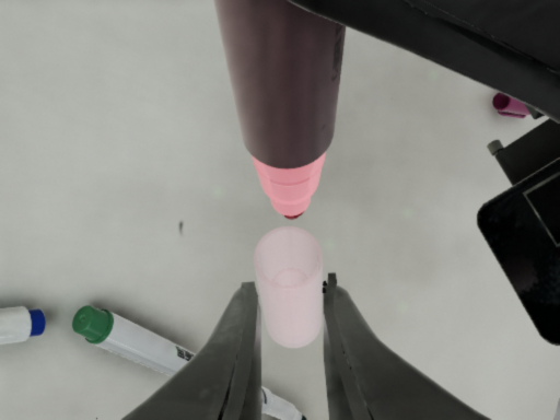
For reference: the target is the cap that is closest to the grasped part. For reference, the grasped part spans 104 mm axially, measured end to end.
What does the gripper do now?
Swing the grasped part's rear end 3 degrees away from the camera, pivoting on its leading end. Then slide it straight in.

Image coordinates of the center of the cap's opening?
(288, 257)

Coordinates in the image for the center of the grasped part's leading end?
(293, 213)

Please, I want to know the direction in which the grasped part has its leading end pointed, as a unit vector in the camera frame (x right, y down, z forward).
[0.03, 0.40, 0.92]

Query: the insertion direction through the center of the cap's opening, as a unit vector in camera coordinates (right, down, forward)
[0.05, 0.45, 0.89]

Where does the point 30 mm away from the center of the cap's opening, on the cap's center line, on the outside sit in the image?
(280, 175)

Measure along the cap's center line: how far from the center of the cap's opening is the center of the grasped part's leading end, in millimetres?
16.5 mm

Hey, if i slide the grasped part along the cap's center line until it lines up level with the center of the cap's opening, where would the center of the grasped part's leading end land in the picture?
(295, 253)

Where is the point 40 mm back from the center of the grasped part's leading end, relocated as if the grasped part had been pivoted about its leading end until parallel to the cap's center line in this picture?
(282, 39)
